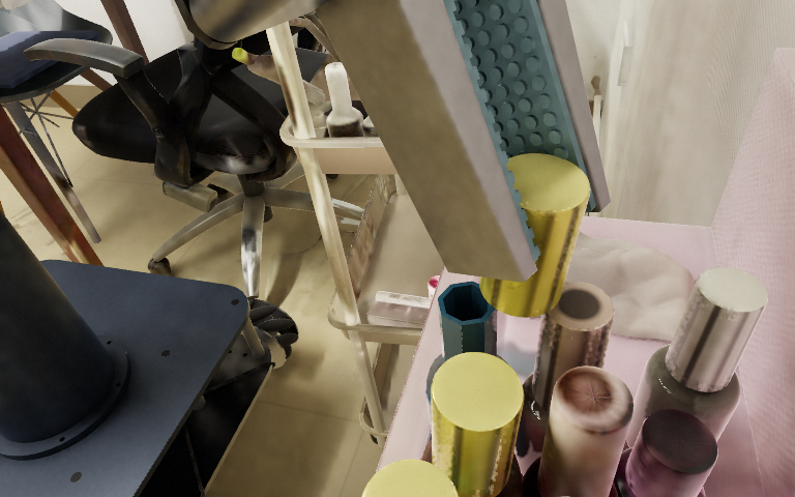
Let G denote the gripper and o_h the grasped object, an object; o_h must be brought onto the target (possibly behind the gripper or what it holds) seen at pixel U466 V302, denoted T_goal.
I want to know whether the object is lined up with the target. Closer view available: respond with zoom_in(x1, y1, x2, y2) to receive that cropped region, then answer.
zoom_in(400, 140, 690, 430)
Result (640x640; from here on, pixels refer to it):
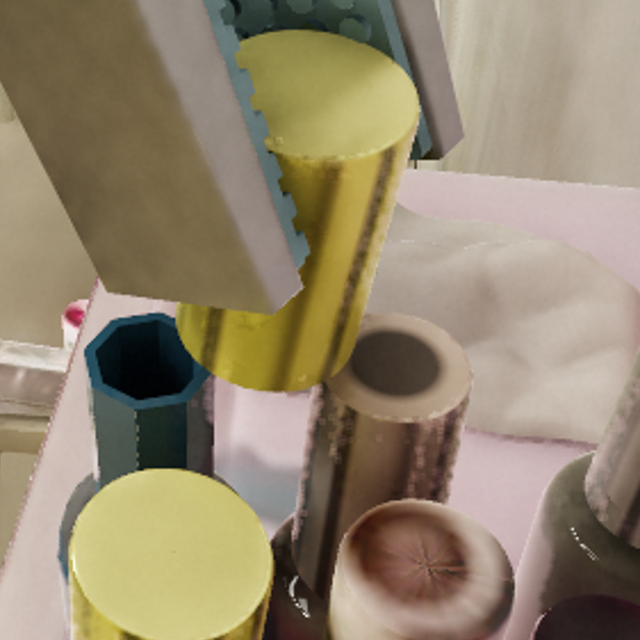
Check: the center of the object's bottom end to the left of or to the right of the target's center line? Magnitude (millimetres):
Right, 14 mm
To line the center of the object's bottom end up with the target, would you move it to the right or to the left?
Left
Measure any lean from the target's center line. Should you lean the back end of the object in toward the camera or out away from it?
away
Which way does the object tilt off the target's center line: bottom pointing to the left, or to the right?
Left
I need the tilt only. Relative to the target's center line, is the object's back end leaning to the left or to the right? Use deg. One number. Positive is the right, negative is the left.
+5
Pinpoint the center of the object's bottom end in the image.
[264, 323]
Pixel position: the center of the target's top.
[148, 358]
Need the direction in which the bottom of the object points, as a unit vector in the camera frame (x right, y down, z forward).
[0.03, 0.70, 0.71]
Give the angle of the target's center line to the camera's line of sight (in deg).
42°
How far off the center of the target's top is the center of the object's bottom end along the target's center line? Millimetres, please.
6 mm
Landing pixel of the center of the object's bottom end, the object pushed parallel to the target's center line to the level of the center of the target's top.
[262, 356]
